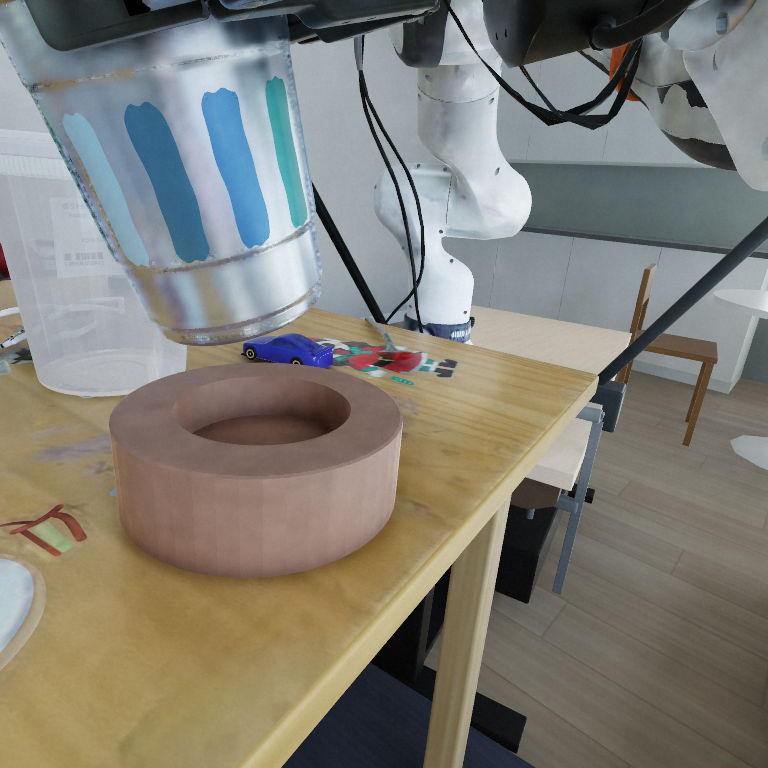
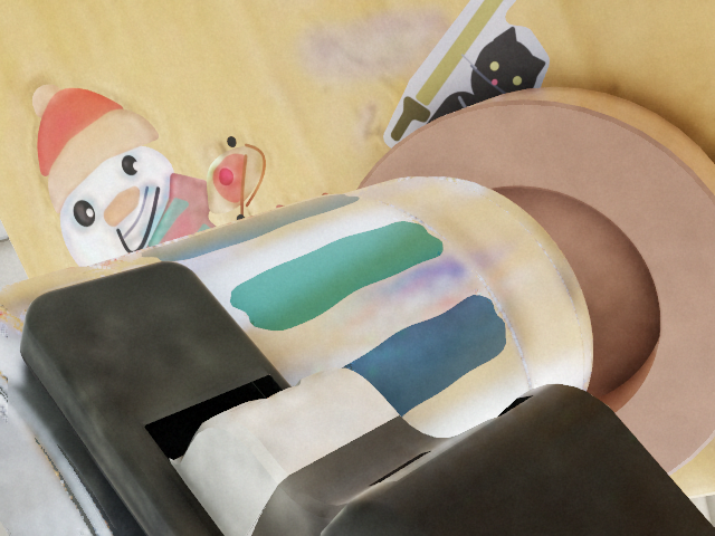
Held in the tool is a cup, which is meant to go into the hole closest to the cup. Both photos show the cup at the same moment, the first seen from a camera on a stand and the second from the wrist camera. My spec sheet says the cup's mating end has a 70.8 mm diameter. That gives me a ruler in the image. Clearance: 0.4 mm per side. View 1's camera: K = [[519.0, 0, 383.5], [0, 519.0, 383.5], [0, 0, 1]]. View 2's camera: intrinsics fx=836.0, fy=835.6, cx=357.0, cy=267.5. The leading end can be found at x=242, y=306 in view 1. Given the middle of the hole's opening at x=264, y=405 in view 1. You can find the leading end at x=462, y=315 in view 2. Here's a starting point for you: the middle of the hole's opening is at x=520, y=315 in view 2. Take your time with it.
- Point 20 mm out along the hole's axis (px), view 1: x=264, y=359
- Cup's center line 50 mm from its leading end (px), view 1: x=201, y=177
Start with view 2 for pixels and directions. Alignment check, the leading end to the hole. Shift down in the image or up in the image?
Down
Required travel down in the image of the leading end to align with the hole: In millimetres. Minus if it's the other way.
12.9
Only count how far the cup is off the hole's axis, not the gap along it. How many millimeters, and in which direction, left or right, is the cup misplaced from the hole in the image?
5.0 mm, left
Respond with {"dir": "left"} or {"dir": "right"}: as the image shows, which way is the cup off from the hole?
{"dir": "left"}
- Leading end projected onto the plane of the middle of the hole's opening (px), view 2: x=505, y=268
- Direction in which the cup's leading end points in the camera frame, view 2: [0.66, -0.32, 0.68]
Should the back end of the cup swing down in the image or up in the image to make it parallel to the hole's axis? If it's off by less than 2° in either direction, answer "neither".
Up
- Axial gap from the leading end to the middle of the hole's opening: 39.3 mm
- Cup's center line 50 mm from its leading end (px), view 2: x=309, y=410
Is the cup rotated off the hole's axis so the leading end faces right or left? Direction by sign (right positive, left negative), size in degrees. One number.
18
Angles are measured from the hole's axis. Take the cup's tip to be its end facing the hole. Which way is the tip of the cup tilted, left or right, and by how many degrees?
Right, 18 degrees
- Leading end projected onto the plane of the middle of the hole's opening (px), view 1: x=243, y=396
